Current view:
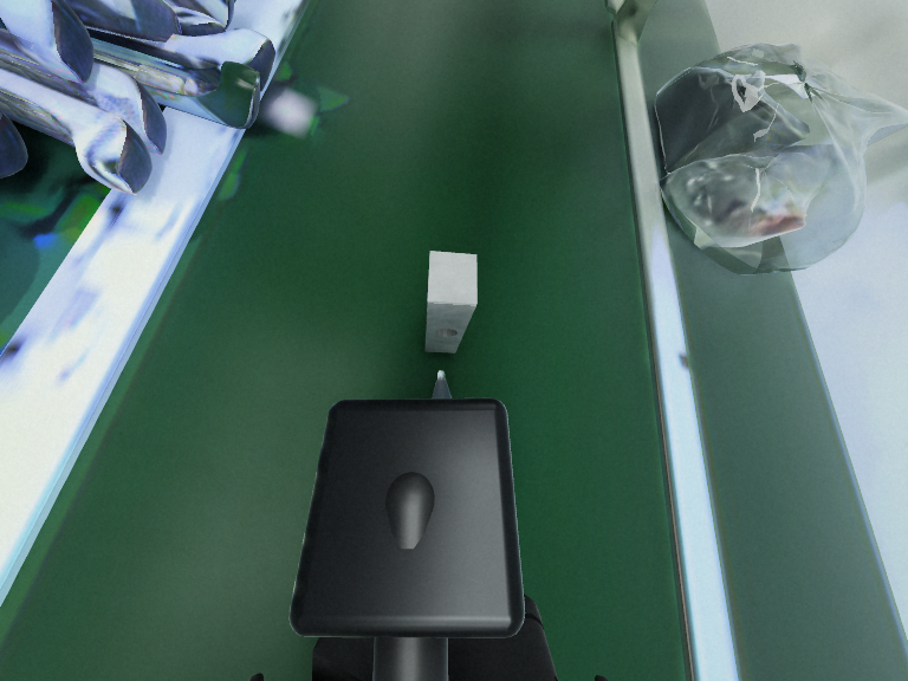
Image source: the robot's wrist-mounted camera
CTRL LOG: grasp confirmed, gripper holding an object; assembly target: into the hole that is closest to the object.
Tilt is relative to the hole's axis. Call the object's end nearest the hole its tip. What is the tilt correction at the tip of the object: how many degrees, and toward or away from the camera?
8.6° away from the camera

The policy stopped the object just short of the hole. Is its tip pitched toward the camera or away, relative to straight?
Its tip is pitched toward the camera.

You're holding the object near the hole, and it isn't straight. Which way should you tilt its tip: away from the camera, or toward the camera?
away

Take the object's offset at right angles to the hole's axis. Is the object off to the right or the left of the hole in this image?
The left
